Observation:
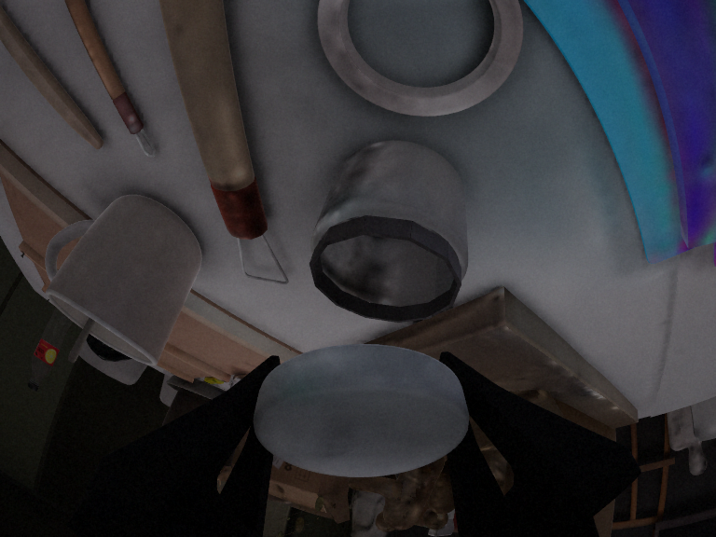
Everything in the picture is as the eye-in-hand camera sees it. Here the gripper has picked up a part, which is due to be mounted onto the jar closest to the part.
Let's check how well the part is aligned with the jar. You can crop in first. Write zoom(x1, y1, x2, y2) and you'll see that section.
zoom(180, 90, 600, 510)
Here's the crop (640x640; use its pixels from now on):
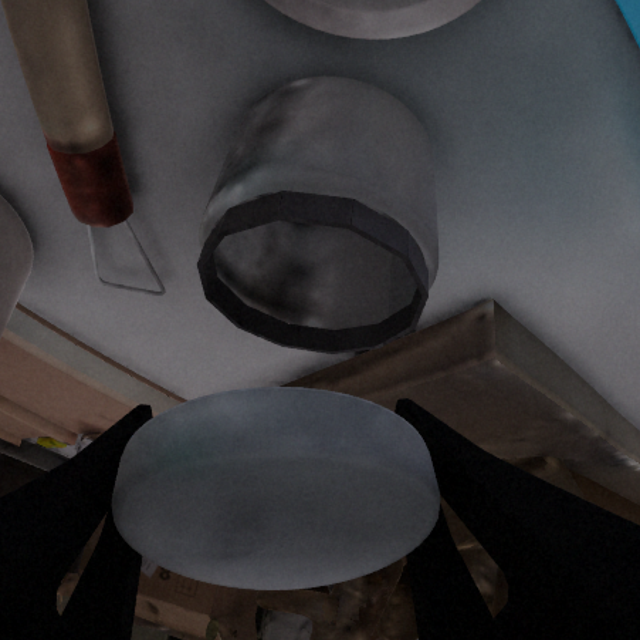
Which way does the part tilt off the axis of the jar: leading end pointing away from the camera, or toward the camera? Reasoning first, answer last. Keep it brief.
If it were straight, the part would be seen about 80° from end-on
It's seen about 59° from end-on
Its tail end leans 80 - 59 = 21° toward the camera, so its leading end points away from the camera
=> away
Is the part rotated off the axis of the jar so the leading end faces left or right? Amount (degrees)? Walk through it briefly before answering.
Leading end at (275, 491)
10 mm back along its center line: (276, 536)
If it were straight, that would be at (265, 540)
The difference has a component of 9.4 px right
At about 5.38 px/mm, that's 9.4 / 5.38 = 1.7 mm
Its tail end leans asin(1.7 / 10) = 10° that way, so its leading end points left
=> left, 10°
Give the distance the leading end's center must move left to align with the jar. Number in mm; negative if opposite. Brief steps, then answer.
Leading end at (275, 491), jar at (309, 297)
Gap along the axis ≈ 44.6 mm
Pushed straight on, it lands at (311, 303)
Its miss has a component of 2.4 px right
Scale that way ≈ 4.26 px/mm
Offset = 2.4 / 4.26 = 0.6 mm
=> 0.6
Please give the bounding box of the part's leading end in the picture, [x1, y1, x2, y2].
[121, 386, 429, 552]
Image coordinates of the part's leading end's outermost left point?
(121, 477)
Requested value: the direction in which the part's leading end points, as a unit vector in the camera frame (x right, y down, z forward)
[-0.01, -0.54, 0.84]
